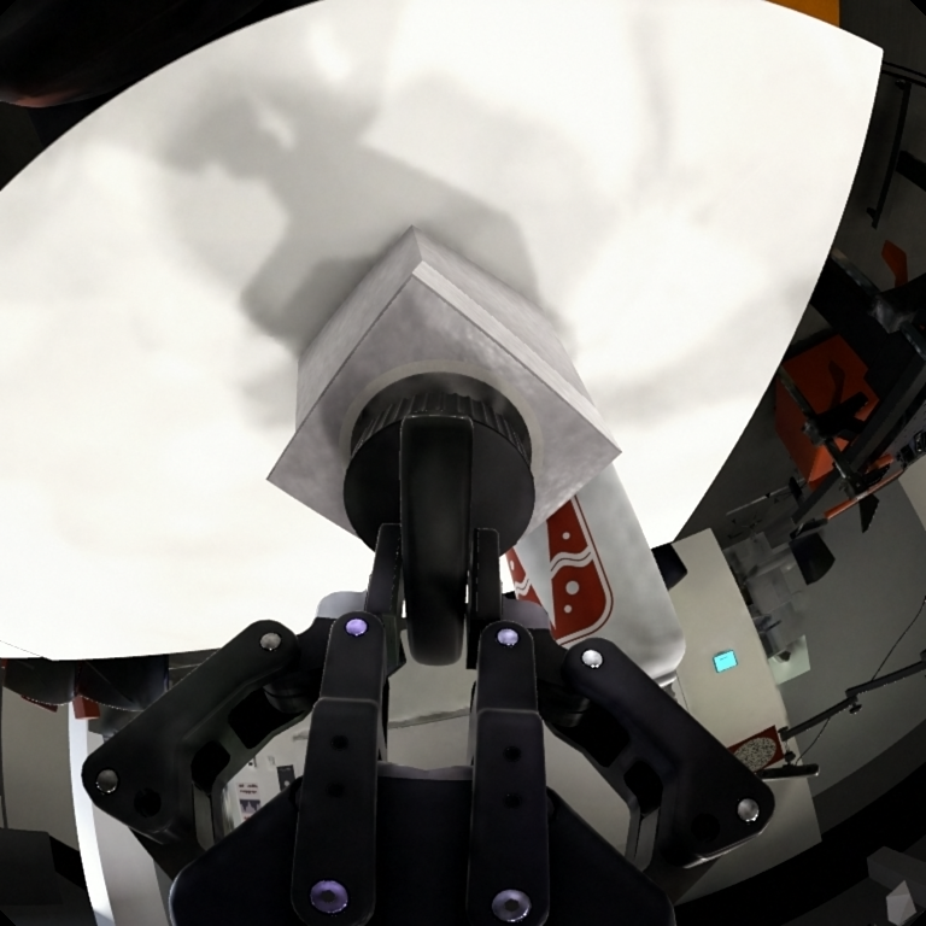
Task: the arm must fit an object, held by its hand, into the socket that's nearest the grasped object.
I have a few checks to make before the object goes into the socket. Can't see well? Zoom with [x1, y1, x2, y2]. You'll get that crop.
[190, 240, 560, 610]
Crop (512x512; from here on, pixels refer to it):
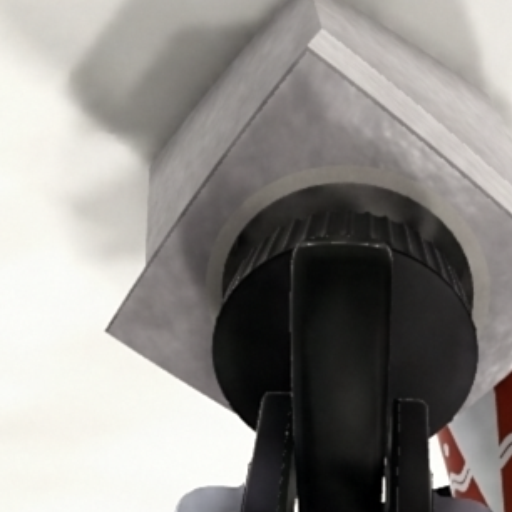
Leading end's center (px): (346, 321)
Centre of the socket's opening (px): (346, 302)
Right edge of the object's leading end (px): (463, 330)
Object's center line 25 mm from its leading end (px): (344, 372)
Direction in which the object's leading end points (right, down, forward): [-0.02, -0.48, 0.88]
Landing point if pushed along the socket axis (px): (346, 317)
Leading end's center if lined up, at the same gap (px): (346, 307)

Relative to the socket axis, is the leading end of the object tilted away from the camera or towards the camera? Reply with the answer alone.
Away

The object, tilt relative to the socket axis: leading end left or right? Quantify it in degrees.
1° left

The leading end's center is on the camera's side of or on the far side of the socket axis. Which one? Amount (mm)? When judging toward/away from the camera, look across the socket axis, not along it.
5.0 mm to the far side

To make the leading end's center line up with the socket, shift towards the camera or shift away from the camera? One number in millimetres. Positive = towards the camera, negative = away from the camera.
5.0
